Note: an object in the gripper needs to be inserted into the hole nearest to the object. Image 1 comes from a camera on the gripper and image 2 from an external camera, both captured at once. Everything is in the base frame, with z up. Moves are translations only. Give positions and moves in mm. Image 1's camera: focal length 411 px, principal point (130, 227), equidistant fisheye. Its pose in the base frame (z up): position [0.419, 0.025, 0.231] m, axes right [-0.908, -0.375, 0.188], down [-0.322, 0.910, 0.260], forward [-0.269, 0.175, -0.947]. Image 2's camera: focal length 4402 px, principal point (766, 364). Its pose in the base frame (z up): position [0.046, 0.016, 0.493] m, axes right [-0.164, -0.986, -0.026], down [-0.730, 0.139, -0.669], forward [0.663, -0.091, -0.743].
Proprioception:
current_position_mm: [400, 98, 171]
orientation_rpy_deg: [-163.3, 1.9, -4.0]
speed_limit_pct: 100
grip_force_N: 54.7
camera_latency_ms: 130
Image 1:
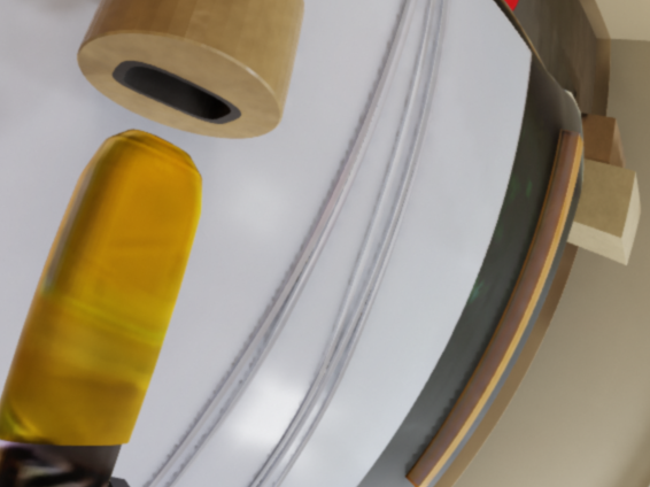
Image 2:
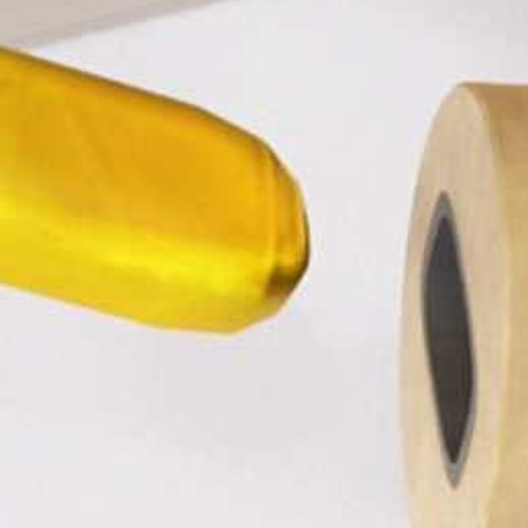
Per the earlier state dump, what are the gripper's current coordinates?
[400, 98, 171]
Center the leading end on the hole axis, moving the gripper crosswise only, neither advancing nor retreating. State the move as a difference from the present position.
[-3, 2, -10]
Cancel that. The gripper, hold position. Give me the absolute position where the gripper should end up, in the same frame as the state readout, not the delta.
[400, 98, 171]
